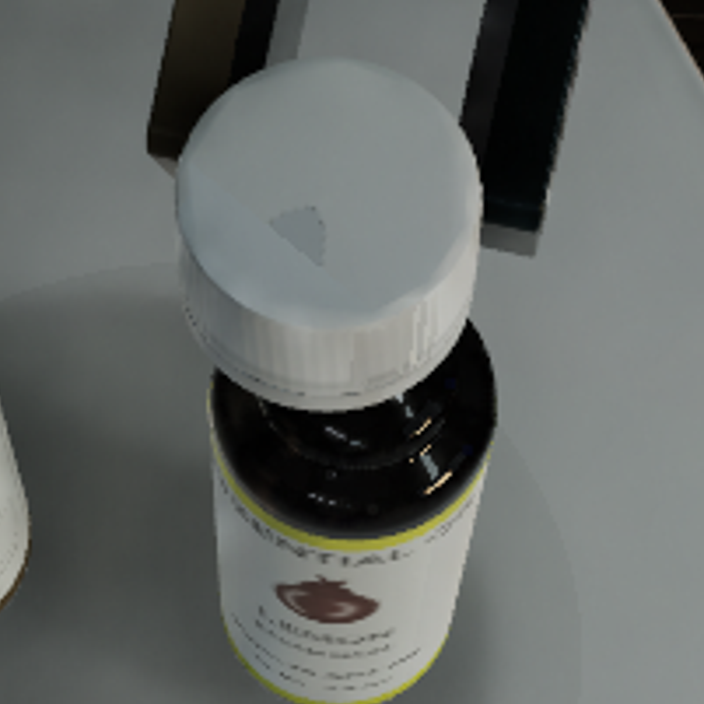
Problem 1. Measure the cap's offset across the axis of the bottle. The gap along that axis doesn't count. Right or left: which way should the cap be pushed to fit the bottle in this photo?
It should be pushed to the right.
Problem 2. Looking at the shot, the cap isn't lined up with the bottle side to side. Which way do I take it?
Right
